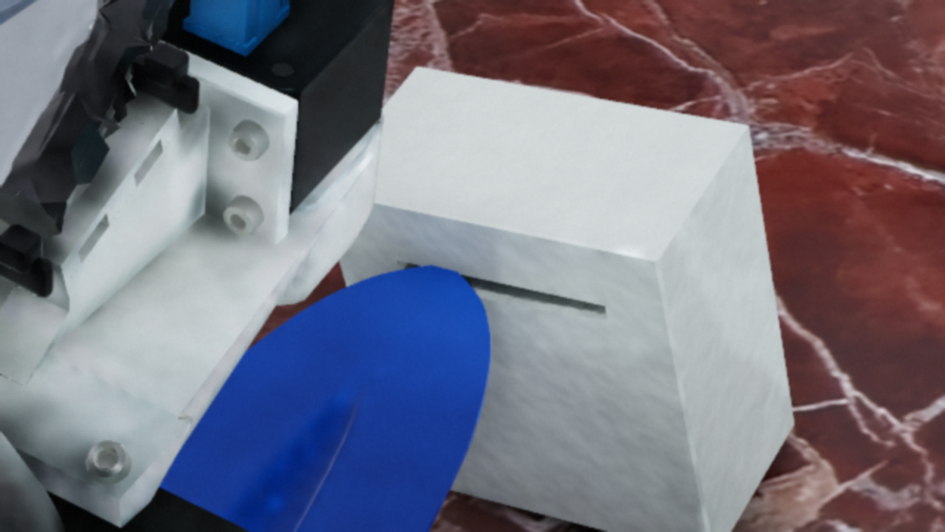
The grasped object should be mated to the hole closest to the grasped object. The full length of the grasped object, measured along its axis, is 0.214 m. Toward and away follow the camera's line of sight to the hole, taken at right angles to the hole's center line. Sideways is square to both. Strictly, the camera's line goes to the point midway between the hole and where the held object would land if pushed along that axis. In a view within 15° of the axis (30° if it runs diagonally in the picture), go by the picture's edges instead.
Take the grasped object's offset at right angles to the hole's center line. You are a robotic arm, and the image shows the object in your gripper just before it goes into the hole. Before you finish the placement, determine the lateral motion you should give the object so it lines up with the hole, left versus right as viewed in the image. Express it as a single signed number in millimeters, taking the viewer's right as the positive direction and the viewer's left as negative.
+11 mm
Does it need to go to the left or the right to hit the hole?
right
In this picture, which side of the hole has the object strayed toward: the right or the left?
It has strayed toward the left.
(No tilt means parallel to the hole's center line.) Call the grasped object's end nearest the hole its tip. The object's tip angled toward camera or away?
toward
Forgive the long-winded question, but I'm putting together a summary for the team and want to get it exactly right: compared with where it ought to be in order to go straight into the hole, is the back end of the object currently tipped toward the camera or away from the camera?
Away
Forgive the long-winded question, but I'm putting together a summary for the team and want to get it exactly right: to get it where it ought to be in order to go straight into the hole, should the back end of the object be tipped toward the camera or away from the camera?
Toward
